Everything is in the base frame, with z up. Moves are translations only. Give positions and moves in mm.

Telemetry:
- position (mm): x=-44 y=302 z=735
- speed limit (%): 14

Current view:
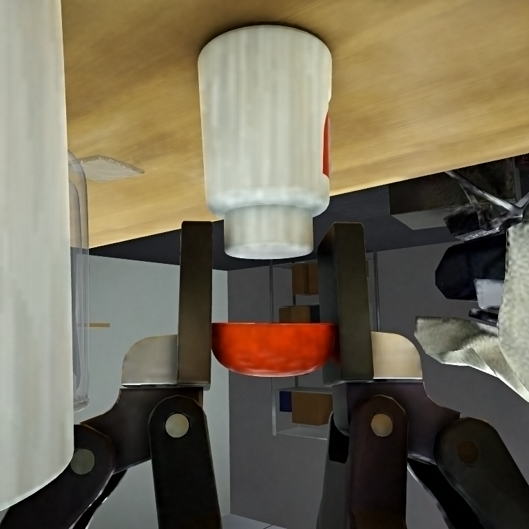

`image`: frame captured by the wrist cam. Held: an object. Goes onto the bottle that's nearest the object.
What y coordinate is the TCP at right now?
302 mm
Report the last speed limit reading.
14%
